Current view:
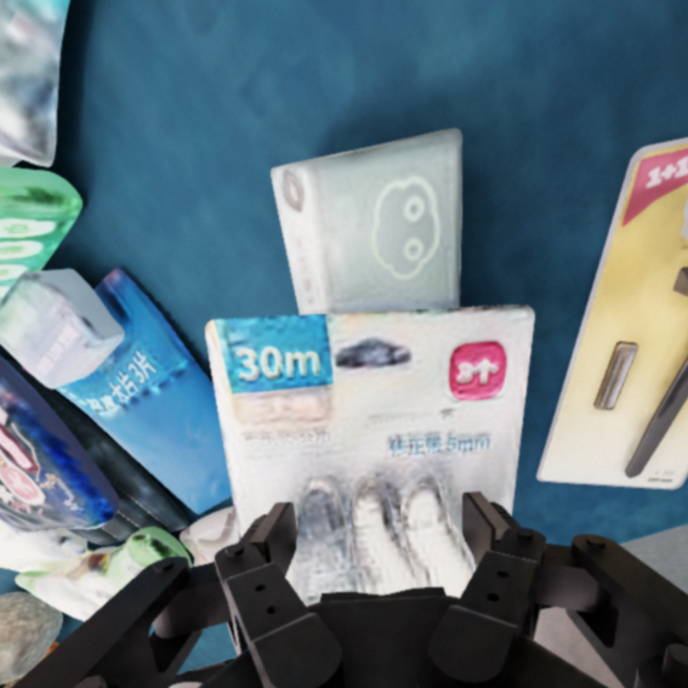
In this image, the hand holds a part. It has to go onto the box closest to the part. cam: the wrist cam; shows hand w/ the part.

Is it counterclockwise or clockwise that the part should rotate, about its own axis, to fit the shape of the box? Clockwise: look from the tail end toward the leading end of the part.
Counterclockwise

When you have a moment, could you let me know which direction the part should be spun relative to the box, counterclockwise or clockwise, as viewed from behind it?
Counterclockwise

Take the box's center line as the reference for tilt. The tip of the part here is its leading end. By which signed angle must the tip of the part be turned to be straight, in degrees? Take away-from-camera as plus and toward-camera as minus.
-18°

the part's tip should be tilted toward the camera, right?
yes

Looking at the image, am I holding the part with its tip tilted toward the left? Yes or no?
Yes

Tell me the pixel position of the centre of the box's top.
(389, 457)

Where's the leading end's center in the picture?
(380, 516)

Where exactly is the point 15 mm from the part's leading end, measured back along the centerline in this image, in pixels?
(381, 531)

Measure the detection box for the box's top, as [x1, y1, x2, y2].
[261, 127, 465, 605]

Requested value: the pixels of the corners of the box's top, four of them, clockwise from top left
(261, 161), (465, 127), (453, 605), (356, 601)

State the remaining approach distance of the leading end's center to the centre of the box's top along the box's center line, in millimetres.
49 mm

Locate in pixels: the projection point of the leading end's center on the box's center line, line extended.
(380, 515)

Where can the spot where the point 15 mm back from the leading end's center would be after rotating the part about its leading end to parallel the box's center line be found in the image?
(376, 540)

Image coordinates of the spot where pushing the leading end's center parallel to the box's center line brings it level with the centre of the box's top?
(389, 458)
